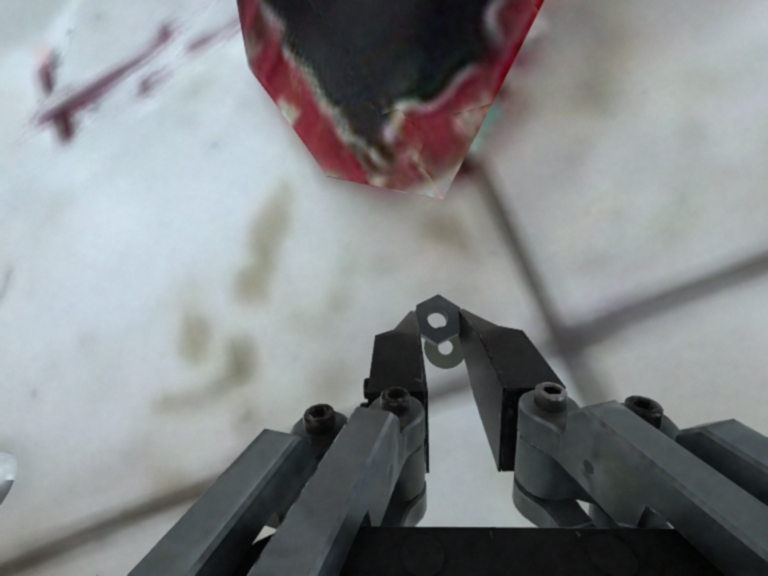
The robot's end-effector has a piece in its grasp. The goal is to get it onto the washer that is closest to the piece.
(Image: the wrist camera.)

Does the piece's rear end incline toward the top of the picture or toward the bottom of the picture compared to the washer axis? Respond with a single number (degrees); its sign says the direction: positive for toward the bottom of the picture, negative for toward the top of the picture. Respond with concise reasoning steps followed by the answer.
Leading end at (436,322)
10 mm back along its center line: (438,316)
If it were straight, that would be at (434,321)
The difference has a component of 4.6 px toward the top of the picture
At about 3.01 px/mm, that's 4.6 / 3.01 = 1.5 mm
Its rear end leans asin(1.5 / 10) = 9° that way, so its leading end points toward the bottom of the picture
Final answer: -9

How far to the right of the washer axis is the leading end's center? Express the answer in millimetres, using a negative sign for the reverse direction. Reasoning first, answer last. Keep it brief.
Leading end at (436,322), washer at (445,347)
Gap along the axis ≈ 8.1 mm
Pushed straight on, it lands at (437,324)
Its miss has a component of 7.2 px left
Scale that way ≈ 2.67 px/mm
Offset = 7.2 / 2.67 = 2.7 mm
Final answer: -2.7

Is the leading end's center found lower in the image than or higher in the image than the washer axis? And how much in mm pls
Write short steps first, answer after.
Leading end at (436,322), washer at (445,347)
Gap along the axis ≈ 8.1 mm
Pushed straight on, it lands at (437,324)
Its miss has a component of 23.3 px toward the top of the picture
Scale that way ≈ 2.67 px/mm
Offset = 23.3 / 2.67 = 8.7 mm
Final answer: Higher, 8.7 mm

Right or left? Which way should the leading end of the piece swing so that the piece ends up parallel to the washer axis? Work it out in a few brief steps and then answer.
Leading end at (436,322)
10 mm back along its center line: (438,316)
If it were straight, that would be at (434,321)
The difference has a component of 4.1 px right
At about 3.03 px/mm, that's 4.1 / 3.03 = 1.4 mm
Its rear end leans asin(1.4 / 10) = 8° that way, so its leading end points left
Final answer: Right
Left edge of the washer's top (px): (423,347)
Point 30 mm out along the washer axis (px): (441,348)
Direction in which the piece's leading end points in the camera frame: [0.06, 0.30, 0.95]
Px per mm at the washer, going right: 2.7
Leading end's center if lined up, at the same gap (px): (444,347)
